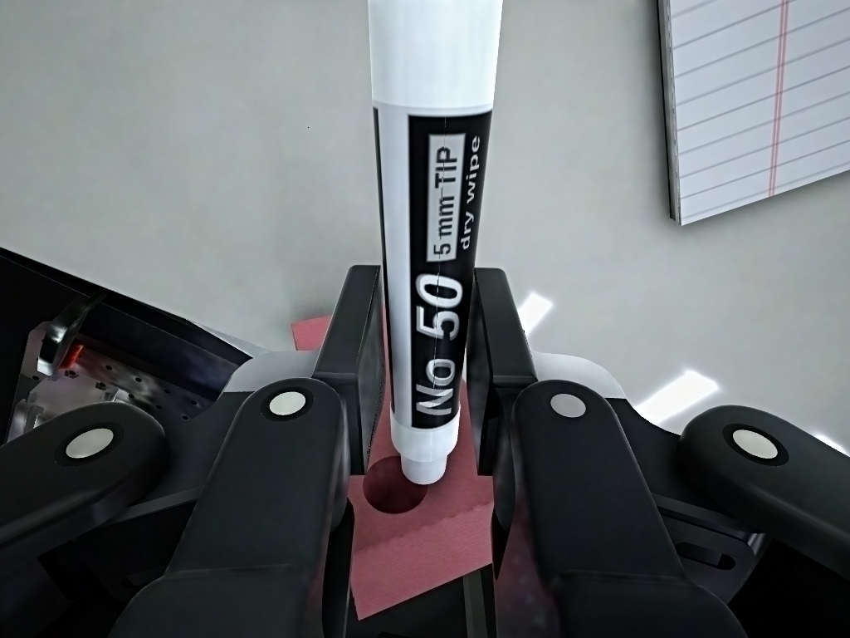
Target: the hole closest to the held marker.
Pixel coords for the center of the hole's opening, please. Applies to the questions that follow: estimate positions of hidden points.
[395, 482]
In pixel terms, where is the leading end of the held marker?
[423, 464]
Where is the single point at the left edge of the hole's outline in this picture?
[362, 484]
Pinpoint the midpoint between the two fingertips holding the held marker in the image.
[425, 309]
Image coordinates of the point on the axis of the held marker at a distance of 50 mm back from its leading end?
[427, 313]
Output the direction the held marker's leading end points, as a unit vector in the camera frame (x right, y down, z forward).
[-0.02, 0.82, 0.57]
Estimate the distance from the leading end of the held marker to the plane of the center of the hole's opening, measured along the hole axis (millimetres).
5.3 mm
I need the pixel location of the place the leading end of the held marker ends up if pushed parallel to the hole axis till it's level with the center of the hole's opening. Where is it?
[423, 476]
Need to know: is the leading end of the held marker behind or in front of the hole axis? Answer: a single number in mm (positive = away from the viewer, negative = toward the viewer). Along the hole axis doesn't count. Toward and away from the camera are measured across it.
1.6
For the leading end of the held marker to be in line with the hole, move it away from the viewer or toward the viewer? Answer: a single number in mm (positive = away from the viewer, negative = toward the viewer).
-1.6
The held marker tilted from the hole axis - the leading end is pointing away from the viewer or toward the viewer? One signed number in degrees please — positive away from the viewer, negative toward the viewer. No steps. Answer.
0
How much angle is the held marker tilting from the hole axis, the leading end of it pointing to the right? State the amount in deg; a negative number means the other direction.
-1
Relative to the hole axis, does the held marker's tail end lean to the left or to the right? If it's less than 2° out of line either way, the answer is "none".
none
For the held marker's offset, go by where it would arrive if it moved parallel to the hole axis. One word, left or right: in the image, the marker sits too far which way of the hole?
right
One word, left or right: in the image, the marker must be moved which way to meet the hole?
left
